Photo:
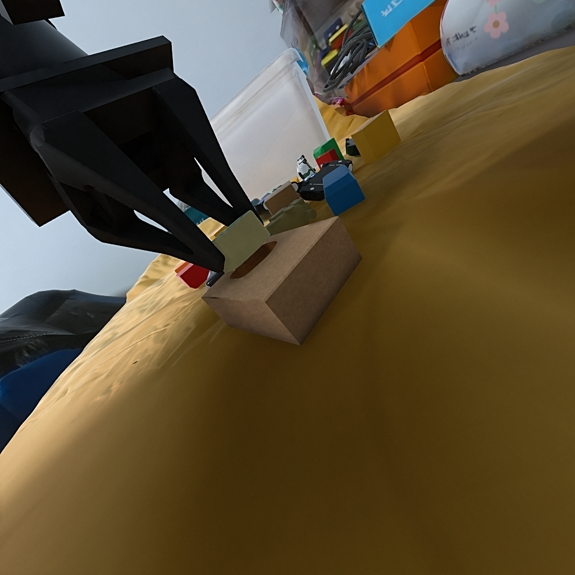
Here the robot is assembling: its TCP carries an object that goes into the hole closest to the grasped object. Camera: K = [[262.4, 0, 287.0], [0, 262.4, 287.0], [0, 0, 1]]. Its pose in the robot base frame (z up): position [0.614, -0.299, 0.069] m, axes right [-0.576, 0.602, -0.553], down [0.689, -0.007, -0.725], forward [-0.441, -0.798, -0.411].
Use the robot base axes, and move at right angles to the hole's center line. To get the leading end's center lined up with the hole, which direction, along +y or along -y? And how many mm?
-y, 0.7 mm
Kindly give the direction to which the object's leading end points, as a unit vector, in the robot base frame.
[0.00, 0.09, -1.00]
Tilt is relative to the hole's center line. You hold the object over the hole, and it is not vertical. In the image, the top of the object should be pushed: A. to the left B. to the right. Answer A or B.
B
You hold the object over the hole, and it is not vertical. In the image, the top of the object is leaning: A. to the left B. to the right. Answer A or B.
A
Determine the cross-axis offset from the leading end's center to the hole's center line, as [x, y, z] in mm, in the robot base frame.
[-0.6, -0.7, 0.0]
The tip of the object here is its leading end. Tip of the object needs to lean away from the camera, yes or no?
Yes
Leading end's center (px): [248, 253]
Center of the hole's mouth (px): [253, 259]
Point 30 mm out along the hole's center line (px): [216, 212]
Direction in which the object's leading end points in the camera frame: [0.60, 0.72, 0.34]
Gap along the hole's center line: 4.8 mm
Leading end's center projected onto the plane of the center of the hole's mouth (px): [253, 260]
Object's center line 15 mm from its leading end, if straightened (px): [229, 229]
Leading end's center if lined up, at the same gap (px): [248, 252]
